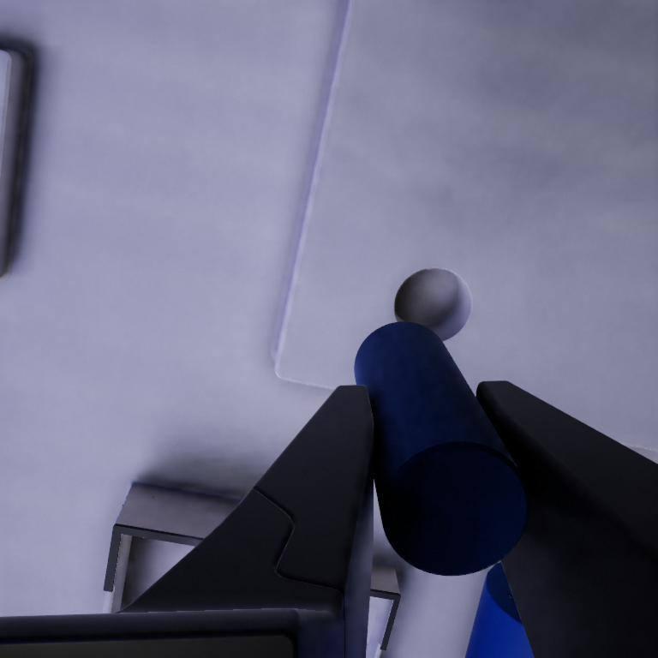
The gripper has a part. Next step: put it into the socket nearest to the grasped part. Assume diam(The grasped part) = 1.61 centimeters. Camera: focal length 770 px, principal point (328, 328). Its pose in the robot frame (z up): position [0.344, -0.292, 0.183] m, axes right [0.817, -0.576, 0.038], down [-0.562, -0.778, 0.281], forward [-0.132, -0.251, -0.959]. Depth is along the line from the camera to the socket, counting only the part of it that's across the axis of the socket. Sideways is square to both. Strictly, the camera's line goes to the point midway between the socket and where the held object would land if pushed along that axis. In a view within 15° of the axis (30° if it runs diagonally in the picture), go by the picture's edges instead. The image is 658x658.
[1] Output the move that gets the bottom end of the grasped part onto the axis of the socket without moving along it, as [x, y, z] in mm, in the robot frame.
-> [9.9, -6.8, 0.0]

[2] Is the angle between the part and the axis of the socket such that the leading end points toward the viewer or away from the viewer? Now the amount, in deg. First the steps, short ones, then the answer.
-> If it were straight, the part would be seen about 21° from end-on
It's seen about 20° from end-on
Its tail end leans 21 - 20 = 1° toward the viewer, so its leading end points away from the viewer
Final answer: Away, 1°

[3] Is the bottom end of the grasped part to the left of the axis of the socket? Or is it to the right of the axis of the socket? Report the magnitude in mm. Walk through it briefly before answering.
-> Leading end at (401, 366), socket at (433, 305)
Gap along the axis ≈ 39.6 mm
Pushed straight in, it lands at (378, 307)
Its miss has a component of 49.1 px to the left
Scale that way ≈ 4.61 px/mm
Offset = 49.1 / 4.61 = 10.7 mm
Final answer: Left, 10.7 mm

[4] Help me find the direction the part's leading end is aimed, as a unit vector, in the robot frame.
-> [0.00, -0.01, -1.00]

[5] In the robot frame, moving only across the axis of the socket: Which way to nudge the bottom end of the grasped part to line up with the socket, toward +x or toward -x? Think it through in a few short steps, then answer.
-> Move to the right ≈ 10.7 mm, along [0.99, -0.12, 0.00]
Move away from the viewer ≈ 5.5 mm, along [-0.12, -0.99, 0.00]
x: 10.7 × 0.99 + 5.5 × -0.12 = 9.9 mm
Final answer: +x

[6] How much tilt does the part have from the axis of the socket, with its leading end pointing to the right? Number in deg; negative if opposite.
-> 0
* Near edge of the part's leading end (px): (379, 326)
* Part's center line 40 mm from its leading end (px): (441, 474)
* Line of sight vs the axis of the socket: 18°
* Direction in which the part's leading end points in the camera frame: [-0.03, -0.27, 0.96]
